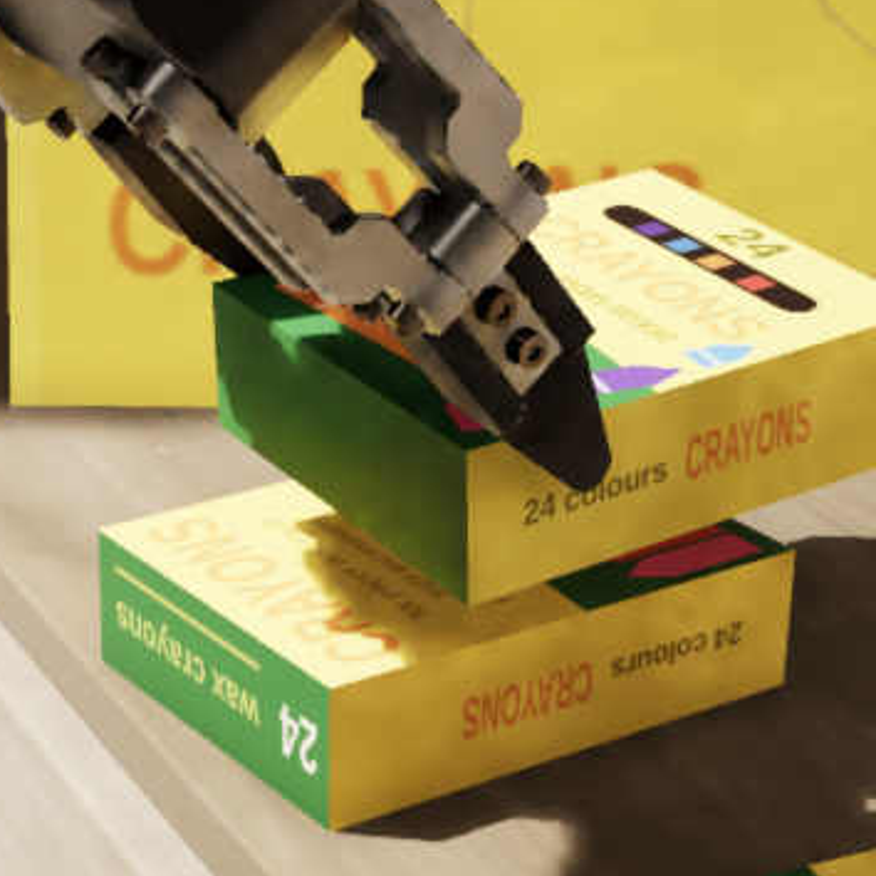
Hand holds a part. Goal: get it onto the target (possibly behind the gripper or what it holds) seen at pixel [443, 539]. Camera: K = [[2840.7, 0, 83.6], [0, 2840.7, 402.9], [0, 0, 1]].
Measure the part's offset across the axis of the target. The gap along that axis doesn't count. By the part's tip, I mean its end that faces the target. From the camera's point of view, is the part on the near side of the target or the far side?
The far side.

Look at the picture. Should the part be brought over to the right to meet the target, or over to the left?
left

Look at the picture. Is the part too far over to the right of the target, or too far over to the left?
right

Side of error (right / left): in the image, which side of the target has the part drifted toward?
Right

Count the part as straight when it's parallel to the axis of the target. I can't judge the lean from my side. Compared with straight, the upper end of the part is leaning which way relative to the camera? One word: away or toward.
toward

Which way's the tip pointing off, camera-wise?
Away from the camera.

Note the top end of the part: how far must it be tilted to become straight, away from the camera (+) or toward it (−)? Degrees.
5.2°
